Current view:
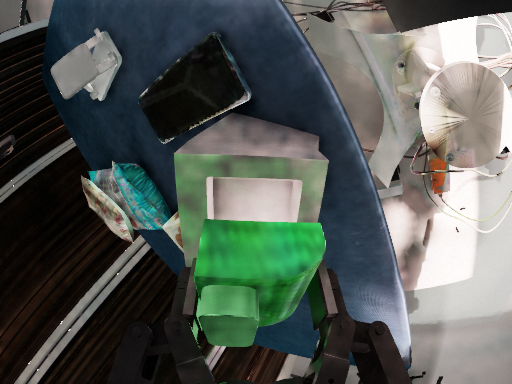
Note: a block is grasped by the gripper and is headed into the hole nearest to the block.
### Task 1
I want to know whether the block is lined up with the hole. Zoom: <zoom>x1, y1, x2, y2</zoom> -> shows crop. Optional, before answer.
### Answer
<zoom>140, 104, 420, 384</zoom>
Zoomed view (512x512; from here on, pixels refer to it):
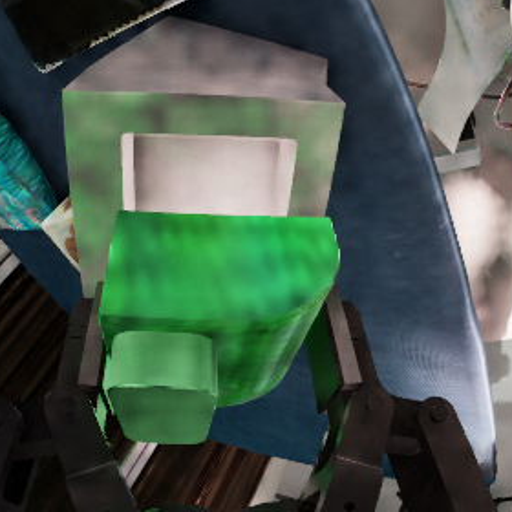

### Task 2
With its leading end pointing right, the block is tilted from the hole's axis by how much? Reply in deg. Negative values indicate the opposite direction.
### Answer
1

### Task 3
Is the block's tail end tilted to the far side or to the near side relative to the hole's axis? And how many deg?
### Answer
Far side, 15 deg

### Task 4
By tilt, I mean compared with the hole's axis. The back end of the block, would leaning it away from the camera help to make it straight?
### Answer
No

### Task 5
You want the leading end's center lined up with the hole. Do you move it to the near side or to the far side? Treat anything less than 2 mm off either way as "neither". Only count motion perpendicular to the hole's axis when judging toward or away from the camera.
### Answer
Near side

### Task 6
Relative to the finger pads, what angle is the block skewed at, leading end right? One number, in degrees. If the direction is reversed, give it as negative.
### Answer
0
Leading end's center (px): x=216, y=280
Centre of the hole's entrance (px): x=205, y=219
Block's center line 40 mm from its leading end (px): x=219, y=392
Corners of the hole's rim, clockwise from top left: x=121, y=131, x=298, y=139, x=274, y=287, x=128, y=283
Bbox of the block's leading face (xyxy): [116, 205, 332, 328]
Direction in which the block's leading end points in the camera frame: [-0.02, -0.63, 0.77]
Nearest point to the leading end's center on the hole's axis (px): x=207, y=271
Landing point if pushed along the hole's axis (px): x=213, y=227
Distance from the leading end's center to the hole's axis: 5.0 mm
